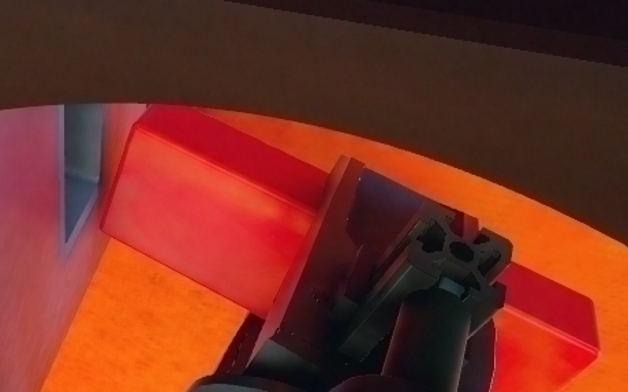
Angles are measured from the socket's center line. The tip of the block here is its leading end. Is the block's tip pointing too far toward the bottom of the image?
No
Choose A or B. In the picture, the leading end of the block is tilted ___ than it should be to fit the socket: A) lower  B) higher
B
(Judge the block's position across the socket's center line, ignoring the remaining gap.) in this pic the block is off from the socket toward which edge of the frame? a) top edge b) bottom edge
b
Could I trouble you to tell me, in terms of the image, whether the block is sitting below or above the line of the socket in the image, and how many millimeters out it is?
Below, 1 mm
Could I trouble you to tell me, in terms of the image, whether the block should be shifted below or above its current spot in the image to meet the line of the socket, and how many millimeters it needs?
Above, 1 mm
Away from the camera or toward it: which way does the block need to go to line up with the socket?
toward
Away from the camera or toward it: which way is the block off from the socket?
away
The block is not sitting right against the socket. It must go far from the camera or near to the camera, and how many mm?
Near to the camera, by 22 mm.
